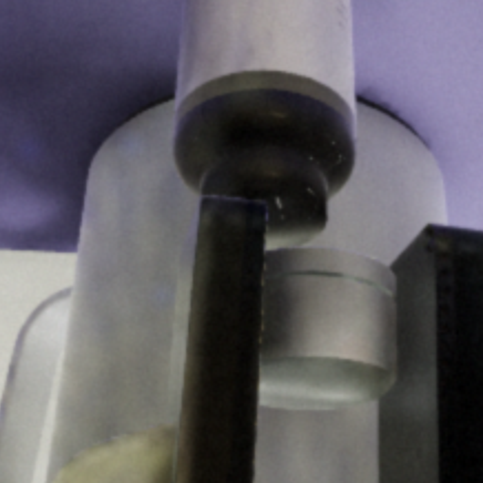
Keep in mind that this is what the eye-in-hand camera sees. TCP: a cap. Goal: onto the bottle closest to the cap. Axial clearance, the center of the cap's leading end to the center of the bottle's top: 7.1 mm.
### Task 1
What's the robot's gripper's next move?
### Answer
Swing the cap's back end 6 degrees nearer to the camera, pivoting on its leading end. Shift the cap 5.9 mm to the left and 3.3 mm nearer to the camera. Then slide it straight on.
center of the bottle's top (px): (263, 219)
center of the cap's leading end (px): (309, 281)
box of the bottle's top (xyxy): [198, 182, 327, 252]
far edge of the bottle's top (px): (264, 252)
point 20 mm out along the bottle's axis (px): (259, 365)
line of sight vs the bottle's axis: 57 degrees
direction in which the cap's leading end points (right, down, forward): [0.01, -0.89, 0.46]
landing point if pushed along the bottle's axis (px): (309, 233)
